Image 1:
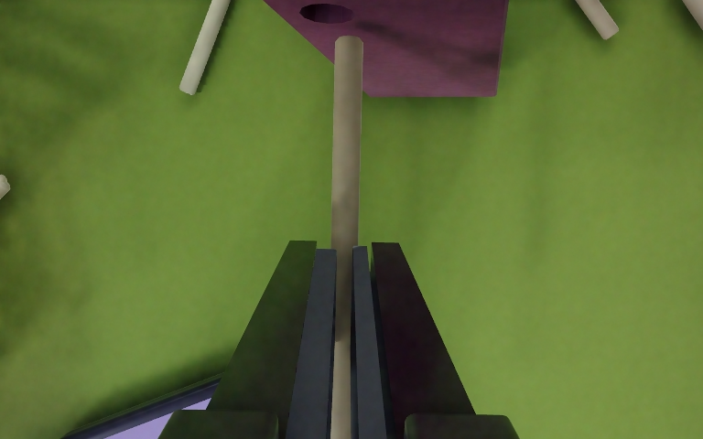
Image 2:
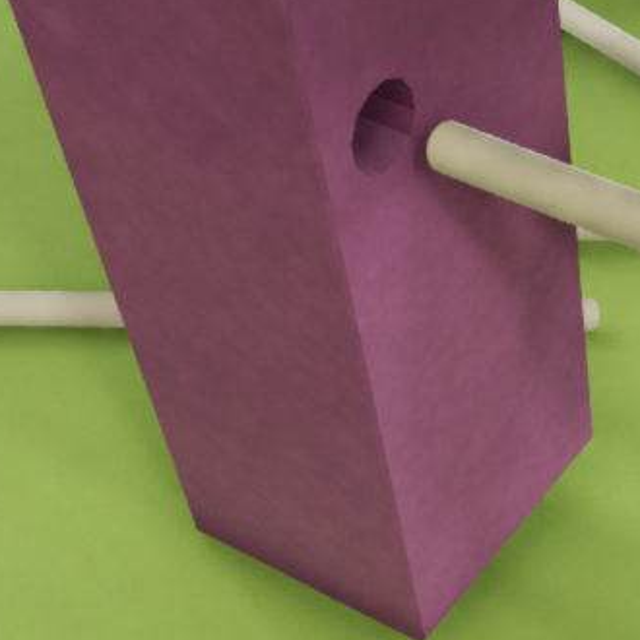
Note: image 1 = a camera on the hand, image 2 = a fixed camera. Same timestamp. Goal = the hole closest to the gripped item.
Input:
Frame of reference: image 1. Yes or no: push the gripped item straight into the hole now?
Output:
No. Shift the gripped item 3 mm to the left and 1 mm nearer to the camera. Then push it straight in.
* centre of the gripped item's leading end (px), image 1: (349, 38)
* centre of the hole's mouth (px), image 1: (327, 14)
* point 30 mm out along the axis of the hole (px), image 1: (318, 220)
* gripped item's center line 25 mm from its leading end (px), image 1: (345, 207)
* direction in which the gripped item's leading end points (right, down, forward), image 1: [0.02, -1.00, -0.06]
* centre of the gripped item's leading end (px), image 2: (438, 143)
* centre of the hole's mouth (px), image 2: (384, 127)
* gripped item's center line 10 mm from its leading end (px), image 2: (544, 184)
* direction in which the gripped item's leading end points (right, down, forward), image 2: [-0.88, -0.38, 0.30]
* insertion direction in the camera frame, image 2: [-0.87, -0.38, 0.32]
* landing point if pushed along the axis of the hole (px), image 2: (409, 131)
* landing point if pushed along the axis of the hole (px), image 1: (350, 19)
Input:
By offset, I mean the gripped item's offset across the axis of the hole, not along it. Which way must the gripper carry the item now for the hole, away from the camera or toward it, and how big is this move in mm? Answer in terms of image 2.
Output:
Toward the camera, 4 mm.
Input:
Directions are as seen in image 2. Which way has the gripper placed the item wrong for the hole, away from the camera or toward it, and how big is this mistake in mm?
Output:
Away from the camera, 4 mm.
